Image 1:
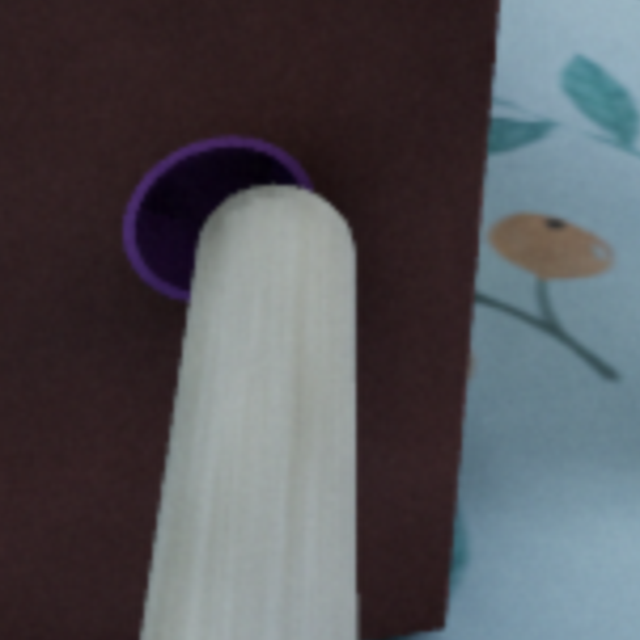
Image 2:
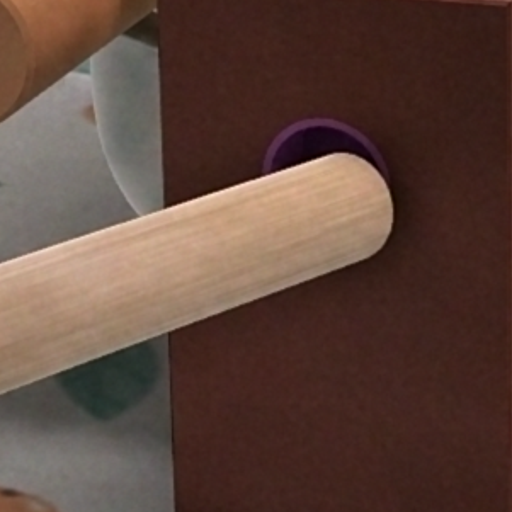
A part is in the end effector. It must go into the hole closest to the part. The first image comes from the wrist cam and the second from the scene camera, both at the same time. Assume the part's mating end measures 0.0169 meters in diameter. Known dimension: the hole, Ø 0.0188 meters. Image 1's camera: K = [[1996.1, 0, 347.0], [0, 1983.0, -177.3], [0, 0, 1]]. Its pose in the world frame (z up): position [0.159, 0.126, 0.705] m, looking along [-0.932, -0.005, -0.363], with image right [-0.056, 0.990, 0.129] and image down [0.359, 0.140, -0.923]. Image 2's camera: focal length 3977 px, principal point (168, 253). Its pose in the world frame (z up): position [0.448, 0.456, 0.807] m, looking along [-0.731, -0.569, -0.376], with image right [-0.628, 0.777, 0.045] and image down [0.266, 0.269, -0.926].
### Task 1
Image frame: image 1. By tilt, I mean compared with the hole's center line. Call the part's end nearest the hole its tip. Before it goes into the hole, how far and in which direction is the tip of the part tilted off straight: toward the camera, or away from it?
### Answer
9.9° away from the camera

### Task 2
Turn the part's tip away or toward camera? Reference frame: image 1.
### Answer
toward

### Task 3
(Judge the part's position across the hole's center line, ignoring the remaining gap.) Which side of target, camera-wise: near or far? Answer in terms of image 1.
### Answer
Far.

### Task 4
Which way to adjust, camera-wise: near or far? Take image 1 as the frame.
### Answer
Near.

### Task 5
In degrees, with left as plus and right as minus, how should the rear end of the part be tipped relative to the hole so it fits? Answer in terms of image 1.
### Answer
-11.5°

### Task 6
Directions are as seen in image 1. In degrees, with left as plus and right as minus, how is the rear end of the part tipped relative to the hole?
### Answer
+11.5°

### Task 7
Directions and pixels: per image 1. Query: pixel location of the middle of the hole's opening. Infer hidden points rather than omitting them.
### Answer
(220, 221)

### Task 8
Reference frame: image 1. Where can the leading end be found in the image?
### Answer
(276, 252)

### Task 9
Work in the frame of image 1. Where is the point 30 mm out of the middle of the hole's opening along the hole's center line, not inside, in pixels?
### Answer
(278, 398)

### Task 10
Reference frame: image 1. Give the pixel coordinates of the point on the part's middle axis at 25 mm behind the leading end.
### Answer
(267, 380)

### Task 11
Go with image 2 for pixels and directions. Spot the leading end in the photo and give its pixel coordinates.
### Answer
(349, 205)

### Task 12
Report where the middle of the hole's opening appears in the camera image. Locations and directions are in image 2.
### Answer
(326, 183)

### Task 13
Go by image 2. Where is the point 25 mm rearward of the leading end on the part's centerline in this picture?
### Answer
(258, 237)

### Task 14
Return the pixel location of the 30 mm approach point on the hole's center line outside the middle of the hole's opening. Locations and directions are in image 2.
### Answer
(258, 247)

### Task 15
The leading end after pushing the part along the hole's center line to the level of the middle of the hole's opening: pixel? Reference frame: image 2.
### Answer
(358, 197)

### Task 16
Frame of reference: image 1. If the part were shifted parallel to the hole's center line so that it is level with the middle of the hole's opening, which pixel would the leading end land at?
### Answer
(268, 230)

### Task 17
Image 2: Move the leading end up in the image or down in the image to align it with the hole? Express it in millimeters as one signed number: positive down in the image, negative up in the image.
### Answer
-2

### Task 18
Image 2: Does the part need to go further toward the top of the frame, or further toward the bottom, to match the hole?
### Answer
Further toward the top
